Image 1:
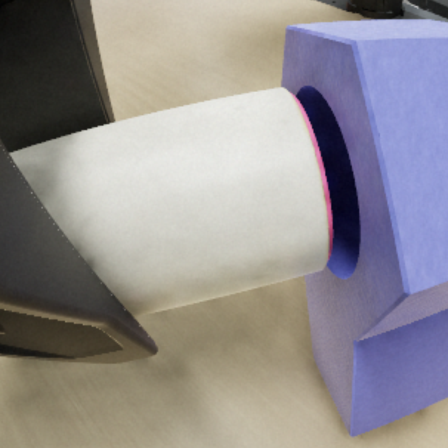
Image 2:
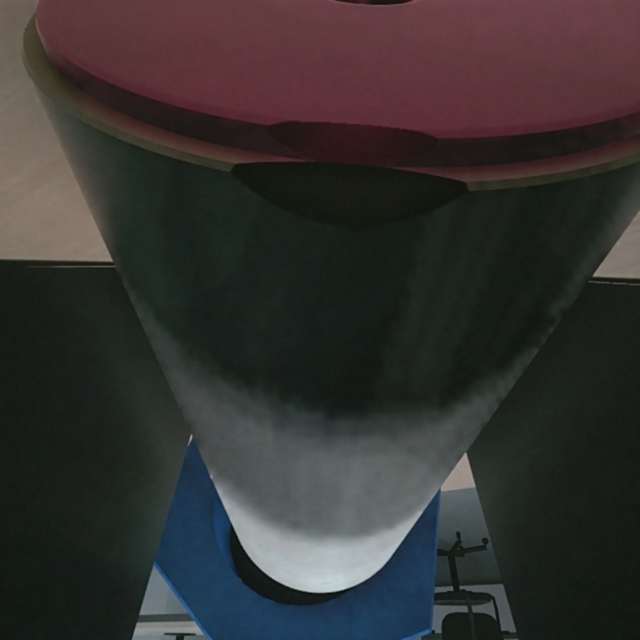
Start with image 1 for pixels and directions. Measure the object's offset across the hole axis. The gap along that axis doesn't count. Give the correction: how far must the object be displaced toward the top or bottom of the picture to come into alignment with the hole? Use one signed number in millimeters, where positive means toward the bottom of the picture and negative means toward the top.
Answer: +1.9 mm
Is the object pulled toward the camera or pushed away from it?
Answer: pushed
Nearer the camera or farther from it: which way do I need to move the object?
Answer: Nearer the camera.
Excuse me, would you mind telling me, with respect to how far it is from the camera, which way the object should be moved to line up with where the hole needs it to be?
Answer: Nearer the camera
